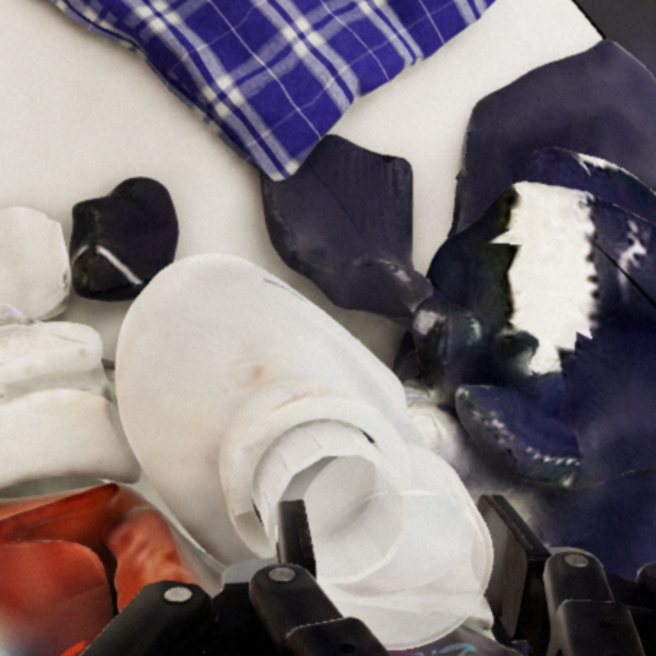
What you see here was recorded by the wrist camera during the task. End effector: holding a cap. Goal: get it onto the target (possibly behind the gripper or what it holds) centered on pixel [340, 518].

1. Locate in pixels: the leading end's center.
[385, 525]
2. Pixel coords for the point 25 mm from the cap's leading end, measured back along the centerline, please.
[403, 573]
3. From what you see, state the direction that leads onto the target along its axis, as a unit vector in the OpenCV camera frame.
[-0.15, -0.29, 0.94]
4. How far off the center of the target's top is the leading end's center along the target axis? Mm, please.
8.2 mm
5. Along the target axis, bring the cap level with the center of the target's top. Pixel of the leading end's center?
[376, 514]
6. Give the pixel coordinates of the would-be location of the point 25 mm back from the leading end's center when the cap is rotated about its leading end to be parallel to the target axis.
[415, 565]
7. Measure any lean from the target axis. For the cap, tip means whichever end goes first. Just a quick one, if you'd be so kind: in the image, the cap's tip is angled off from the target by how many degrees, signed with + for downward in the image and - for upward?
-4°
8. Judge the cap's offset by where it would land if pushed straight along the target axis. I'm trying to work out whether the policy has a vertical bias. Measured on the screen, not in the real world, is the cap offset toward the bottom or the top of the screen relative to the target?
Top
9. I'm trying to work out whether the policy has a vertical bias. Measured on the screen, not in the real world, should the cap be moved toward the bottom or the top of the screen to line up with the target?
Bottom
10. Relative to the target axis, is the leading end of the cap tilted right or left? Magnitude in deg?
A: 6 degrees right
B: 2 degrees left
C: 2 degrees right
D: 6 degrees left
A
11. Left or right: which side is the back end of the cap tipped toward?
Left
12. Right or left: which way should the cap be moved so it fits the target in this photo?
left
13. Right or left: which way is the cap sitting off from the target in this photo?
right
